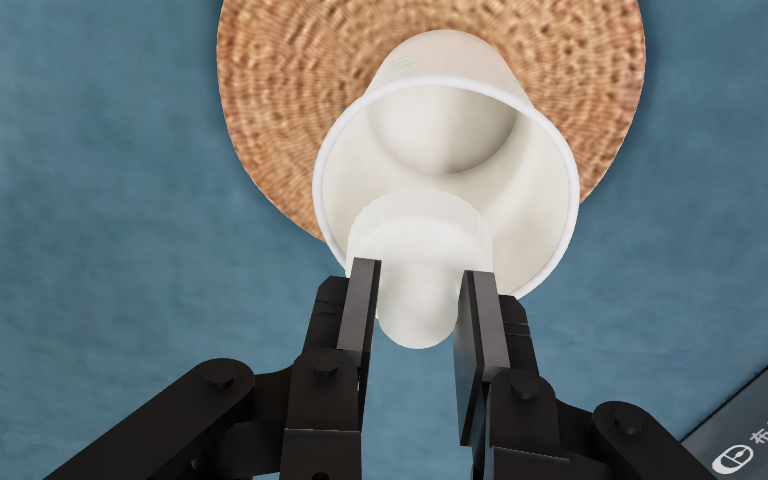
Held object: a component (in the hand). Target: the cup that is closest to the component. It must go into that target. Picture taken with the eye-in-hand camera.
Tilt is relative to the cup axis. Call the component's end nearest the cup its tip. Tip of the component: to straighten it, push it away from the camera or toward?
Away
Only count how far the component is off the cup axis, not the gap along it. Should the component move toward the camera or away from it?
toward
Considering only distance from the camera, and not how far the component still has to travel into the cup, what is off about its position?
It is too far from the camera
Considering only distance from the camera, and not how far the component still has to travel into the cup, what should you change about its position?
Move it closer to the camera
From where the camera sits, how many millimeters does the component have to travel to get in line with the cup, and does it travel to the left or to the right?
6.2 mm, to the right
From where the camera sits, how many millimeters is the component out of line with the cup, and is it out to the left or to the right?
6.2 mm, to the left
